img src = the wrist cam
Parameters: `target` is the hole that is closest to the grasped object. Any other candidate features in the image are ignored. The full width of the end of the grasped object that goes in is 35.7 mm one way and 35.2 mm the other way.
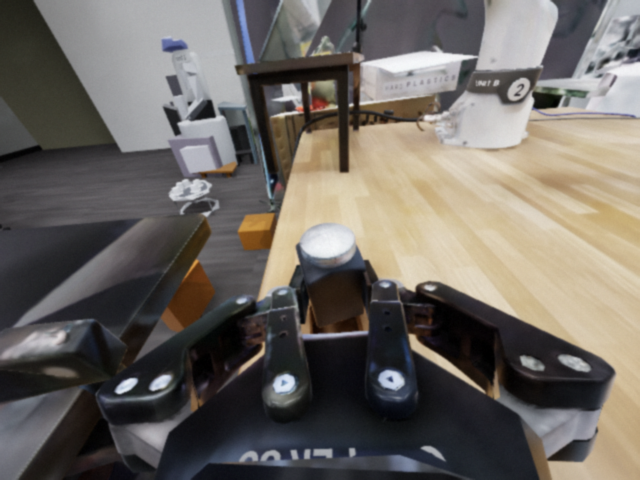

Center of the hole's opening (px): (335, 324)
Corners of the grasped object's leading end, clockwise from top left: (306, 288), (347, 276), (365, 314), (317, 329)
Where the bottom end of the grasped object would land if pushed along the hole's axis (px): (334, 303)
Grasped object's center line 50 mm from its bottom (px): (330, 257)
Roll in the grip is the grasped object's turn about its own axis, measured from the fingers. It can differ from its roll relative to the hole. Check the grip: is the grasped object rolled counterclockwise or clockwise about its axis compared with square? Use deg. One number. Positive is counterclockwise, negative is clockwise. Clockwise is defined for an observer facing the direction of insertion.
15
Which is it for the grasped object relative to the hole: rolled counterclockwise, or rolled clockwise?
Counterclockwise
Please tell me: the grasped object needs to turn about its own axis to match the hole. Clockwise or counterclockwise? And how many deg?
Clockwise, 11°
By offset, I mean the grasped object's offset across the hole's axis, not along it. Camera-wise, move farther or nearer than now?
Nearer
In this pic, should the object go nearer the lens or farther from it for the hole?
Nearer
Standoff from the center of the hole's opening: 4 mm
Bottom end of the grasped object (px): (334, 300)
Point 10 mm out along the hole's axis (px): (334, 315)
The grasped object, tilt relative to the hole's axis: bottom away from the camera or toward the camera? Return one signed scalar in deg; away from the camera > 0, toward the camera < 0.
8
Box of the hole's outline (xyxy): [308, 300, 367, 352]
